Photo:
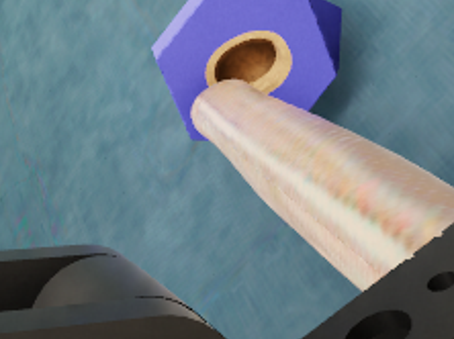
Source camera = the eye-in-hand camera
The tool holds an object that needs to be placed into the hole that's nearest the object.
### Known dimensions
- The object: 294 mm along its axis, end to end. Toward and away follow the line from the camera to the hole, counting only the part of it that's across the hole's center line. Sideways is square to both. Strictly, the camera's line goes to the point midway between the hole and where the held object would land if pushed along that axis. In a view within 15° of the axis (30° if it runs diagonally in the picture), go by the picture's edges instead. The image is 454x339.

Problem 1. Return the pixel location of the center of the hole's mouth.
[248, 67]
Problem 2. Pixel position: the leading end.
[224, 108]
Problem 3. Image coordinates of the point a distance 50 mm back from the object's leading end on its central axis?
[250, 127]
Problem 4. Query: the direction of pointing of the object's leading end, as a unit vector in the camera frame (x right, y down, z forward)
[-0.16, 0.00, 0.99]
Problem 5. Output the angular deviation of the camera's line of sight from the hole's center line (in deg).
22°
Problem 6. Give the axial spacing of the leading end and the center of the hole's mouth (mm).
4 mm
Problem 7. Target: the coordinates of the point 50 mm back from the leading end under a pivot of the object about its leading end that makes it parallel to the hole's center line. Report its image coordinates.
[252, 161]
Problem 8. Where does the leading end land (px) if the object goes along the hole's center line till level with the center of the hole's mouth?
[222, 104]
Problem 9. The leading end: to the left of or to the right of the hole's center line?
Left
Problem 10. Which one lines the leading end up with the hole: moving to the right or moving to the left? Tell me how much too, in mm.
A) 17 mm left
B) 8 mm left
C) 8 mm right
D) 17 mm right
D
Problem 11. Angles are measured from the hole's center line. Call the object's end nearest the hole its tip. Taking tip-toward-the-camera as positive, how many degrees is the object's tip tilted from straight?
-12 degrees
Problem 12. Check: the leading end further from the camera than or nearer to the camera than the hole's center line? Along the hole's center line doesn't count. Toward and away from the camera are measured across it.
Further
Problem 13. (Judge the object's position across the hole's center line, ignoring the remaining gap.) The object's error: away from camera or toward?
Away from the camera.
